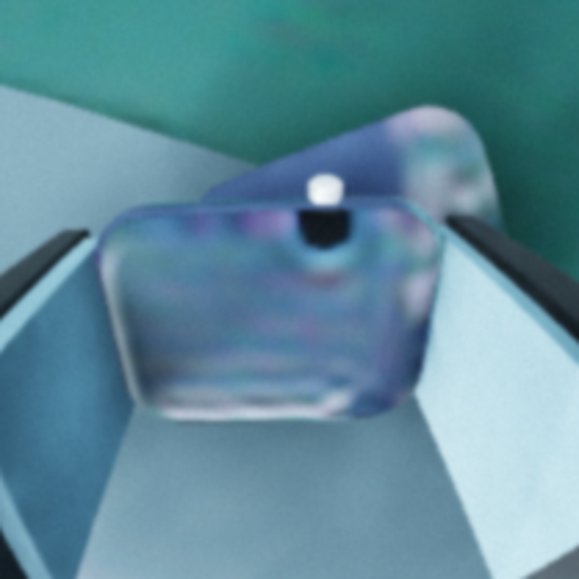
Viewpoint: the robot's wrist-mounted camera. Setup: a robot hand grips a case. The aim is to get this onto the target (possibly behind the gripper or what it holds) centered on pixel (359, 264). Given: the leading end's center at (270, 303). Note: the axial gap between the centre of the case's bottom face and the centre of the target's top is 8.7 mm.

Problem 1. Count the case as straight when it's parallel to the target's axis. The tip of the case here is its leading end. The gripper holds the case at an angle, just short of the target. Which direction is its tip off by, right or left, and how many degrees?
Left, 10 degrees
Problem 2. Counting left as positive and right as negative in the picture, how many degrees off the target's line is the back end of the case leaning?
-10°
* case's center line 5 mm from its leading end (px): (271, 323)
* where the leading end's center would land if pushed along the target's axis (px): (278, 277)
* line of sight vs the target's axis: 23 degrees
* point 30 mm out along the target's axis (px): (363, 383)
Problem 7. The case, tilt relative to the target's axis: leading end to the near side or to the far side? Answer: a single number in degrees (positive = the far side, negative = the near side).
-5
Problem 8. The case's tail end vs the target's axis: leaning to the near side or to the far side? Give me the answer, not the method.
far side
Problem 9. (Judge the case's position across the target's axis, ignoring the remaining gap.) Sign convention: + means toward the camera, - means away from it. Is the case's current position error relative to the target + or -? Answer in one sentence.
The error is -.
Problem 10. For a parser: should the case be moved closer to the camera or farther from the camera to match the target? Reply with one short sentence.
It should be moved closer to the camera.
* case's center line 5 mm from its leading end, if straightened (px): (264, 320)
